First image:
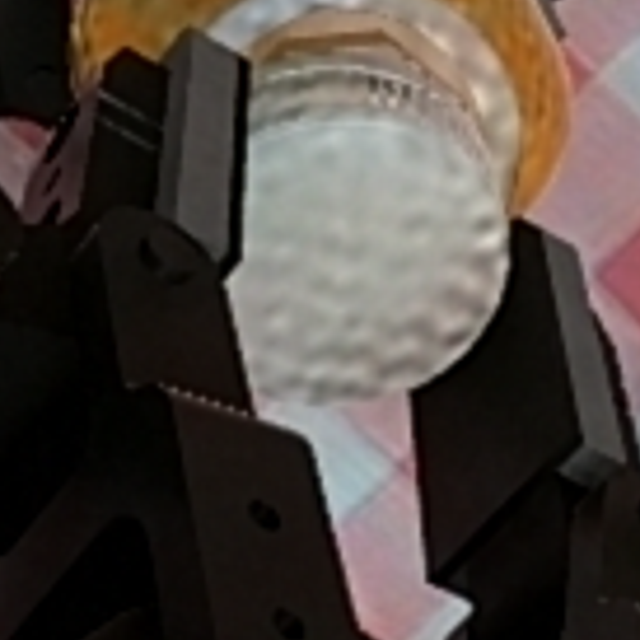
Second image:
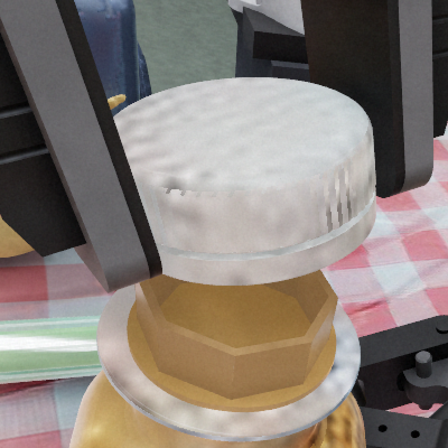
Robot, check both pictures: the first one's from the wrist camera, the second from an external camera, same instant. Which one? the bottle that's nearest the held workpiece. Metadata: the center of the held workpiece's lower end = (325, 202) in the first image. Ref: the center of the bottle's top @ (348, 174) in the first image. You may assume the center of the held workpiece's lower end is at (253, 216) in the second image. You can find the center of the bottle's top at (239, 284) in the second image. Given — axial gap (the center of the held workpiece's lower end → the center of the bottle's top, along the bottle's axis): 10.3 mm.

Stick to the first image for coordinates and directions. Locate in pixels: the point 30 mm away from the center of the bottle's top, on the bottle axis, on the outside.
(370, 252)
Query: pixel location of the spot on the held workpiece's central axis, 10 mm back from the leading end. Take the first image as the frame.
(332, 251)
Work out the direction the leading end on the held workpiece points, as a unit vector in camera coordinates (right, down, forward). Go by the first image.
[-0.08, -0.50, 0.87]
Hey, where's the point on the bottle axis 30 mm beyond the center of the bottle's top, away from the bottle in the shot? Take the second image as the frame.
(254, 88)
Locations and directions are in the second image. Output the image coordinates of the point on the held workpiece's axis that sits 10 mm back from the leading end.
(241, 147)
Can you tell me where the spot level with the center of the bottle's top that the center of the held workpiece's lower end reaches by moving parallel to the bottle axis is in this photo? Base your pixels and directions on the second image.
(248, 273)
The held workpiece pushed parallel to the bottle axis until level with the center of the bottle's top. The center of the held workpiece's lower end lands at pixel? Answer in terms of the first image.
(319, 178)
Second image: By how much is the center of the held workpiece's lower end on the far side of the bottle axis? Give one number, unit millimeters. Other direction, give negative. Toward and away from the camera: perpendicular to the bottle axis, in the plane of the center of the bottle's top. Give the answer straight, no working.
3.0
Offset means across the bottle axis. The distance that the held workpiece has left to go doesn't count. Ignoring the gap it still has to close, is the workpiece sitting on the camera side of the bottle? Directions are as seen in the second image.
No
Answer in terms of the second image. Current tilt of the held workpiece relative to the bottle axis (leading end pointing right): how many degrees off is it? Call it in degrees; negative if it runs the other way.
13
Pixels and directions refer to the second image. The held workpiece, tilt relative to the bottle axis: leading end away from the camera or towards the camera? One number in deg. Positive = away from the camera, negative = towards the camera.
-6
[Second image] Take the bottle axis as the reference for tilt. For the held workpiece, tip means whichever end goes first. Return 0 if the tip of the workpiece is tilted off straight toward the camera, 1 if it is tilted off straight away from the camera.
0
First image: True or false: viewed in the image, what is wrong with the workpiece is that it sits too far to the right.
False
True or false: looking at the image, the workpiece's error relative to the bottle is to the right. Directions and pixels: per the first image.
False
